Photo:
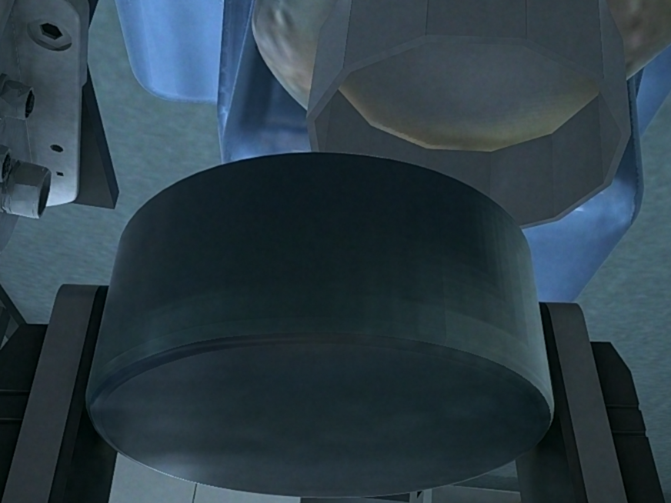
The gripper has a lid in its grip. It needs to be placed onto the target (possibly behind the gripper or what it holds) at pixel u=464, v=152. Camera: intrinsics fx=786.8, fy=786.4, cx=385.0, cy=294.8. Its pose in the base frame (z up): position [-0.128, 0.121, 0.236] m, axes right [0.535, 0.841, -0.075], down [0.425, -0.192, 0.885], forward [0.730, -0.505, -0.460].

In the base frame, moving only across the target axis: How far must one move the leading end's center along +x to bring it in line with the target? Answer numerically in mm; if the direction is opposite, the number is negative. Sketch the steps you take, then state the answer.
Move right ≈ 20.2 mm, along [0.56, 0.83, 0.00]
Move to the far side ≈ 4.5 mm, along [0.83, -0.56, 0.00]
x: 20.2 × 0.56 + 4.5 × 0.83 = 15.0 mm
Final answer: 15.0
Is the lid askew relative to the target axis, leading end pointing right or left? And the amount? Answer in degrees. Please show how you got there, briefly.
Leading end at (328, 283)
20 mm back along its center line: (326, 407)
If it were straight, that would be at (313, 409)
The difference has a component of 13.3 px right
At about 7.22 px/mm, that's 13.3 / 7.22 = 1.8 mm
Its rear end leans asin(1.8 / 20) = 5° that way, so its leading end points left
Final answer: 5° left
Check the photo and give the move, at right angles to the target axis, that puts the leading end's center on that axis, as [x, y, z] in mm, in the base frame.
[15.0, 14.2, 0.0]
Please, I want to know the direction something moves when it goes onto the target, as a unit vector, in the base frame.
[0.00, 0.00, -1.00]
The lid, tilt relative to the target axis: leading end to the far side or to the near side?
Far side
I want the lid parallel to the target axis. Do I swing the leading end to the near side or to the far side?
Near side
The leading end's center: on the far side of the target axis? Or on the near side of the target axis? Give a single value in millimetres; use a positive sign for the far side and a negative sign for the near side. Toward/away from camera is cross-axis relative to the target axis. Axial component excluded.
-4.5
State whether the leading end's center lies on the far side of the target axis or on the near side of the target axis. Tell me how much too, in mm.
4.5 mm to the near side
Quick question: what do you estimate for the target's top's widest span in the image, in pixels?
320
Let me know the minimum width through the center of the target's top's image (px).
202
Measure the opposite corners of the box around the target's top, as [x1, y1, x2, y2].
[307, 33, 627, 236]
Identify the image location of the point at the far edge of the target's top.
(449, 236)
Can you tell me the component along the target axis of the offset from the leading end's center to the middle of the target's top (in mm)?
29.9
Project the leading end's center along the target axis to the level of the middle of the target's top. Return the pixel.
(347, 127)
